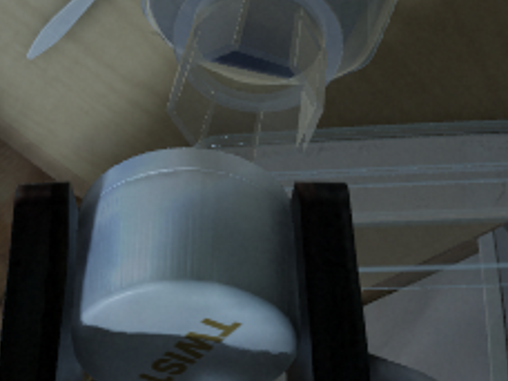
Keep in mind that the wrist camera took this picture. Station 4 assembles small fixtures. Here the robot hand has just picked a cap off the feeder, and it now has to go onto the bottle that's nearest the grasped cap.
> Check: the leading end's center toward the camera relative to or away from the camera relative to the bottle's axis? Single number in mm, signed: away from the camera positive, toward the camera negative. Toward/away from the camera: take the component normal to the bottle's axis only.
3.9

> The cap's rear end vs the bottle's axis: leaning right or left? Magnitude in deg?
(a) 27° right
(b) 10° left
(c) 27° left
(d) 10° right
d

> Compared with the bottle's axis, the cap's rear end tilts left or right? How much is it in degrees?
Right, 10°

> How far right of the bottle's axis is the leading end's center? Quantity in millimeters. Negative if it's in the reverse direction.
-4.6

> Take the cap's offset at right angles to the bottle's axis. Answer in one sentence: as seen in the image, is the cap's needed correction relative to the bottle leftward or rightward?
Its needed correction is rightward.
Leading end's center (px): (184, 228)
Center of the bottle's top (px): (243, 110)
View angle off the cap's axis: 48°
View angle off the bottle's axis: 38°
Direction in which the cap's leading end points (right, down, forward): [0.01, -0.73, 0.68]
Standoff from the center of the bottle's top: 24.9 mm
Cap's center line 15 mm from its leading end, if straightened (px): (163, 310)
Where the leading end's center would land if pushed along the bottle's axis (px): (212, 122)
